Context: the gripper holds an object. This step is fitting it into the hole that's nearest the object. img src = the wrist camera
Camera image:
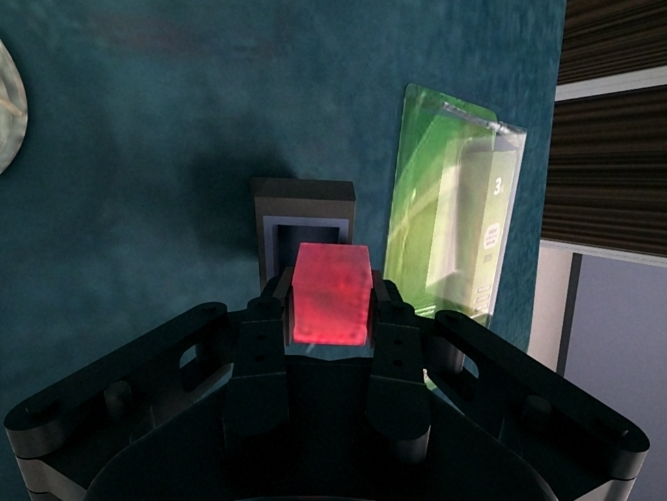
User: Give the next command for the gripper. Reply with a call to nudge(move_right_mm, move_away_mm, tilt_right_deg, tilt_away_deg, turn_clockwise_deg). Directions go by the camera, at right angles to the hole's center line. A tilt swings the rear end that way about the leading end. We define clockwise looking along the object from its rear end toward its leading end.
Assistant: nudge(-15.4, -4.7, 0, -6, 0)
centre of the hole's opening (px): (305,257)
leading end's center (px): (332,272)
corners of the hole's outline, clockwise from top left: (271,224), (340,227), (336,288), (274,285)
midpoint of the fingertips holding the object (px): (331,291)
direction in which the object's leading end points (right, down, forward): [0.02, -0.52, 0.85]
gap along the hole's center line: 5.3 mm
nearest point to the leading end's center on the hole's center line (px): (304,262)
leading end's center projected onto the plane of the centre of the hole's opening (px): (332,267)
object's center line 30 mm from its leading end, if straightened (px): (331,305)
